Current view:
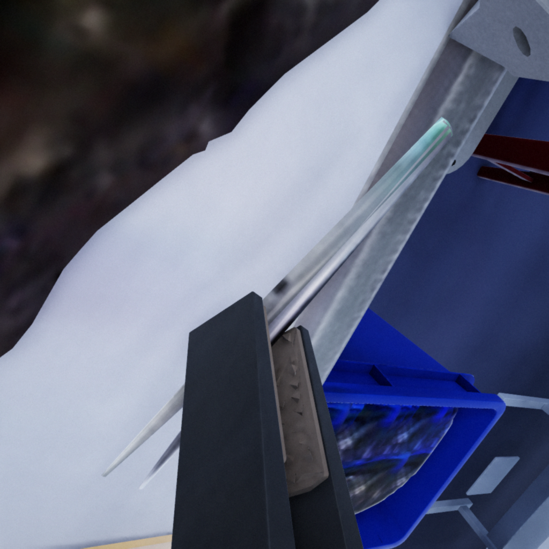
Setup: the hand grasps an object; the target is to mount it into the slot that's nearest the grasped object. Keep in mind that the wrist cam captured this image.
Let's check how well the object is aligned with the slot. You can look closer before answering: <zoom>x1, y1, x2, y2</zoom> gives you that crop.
<zoom>229, 0, 549, 320</zoom>
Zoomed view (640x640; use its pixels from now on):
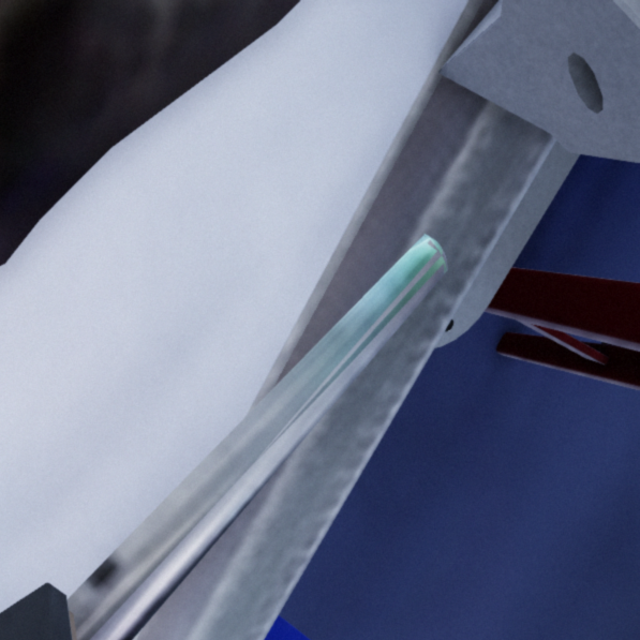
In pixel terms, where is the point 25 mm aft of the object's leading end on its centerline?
[317, 383]
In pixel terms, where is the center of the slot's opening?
[585, 83]
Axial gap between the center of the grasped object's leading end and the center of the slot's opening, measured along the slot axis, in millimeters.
31.0 mm
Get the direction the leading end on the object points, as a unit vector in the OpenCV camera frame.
[0.66, -0.74, -0.11]
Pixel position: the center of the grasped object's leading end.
[439, 248]
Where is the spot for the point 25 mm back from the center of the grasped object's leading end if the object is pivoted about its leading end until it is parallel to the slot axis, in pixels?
[318, 386]
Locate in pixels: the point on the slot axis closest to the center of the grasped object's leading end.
[431, 258]
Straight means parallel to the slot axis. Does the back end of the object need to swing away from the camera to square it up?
Yes
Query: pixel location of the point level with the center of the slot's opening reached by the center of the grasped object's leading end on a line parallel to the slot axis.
[600, 66]
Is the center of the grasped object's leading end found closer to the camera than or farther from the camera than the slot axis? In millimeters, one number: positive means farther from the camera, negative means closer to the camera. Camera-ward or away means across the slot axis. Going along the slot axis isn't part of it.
-4.8
